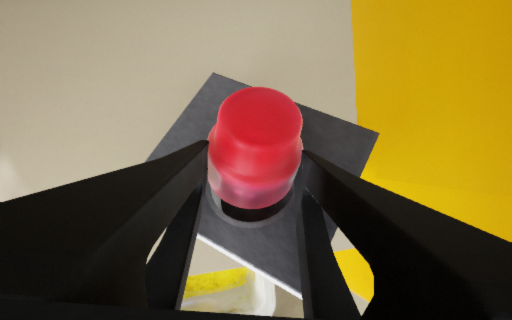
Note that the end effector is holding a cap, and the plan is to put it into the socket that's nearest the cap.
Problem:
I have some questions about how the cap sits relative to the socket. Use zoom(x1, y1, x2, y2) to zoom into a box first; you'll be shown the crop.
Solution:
zoom(150, 70, 360, 280)
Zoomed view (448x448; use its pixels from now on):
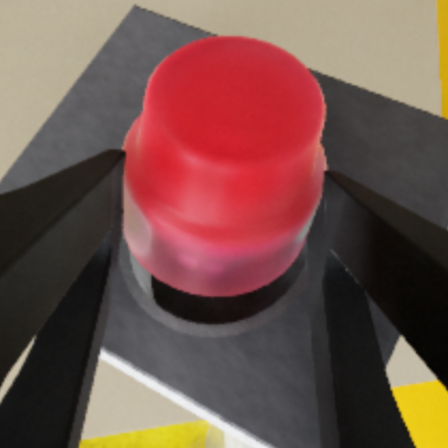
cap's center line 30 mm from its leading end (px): (236, 89)
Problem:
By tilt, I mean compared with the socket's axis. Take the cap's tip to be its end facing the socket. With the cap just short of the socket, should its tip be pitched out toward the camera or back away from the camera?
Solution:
Back away from the camera
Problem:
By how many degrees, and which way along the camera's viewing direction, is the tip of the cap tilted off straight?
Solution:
7.9° toward the camera
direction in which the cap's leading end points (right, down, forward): [-0.11, 0.62, 0.77]
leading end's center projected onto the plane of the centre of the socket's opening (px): (220, 229)
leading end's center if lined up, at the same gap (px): (214, 216)
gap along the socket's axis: 7 mm
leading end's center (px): (215, 213)
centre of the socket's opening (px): (219, 232)
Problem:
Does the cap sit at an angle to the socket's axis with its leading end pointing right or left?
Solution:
left
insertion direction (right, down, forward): [0.12, 0.45, 0.89]
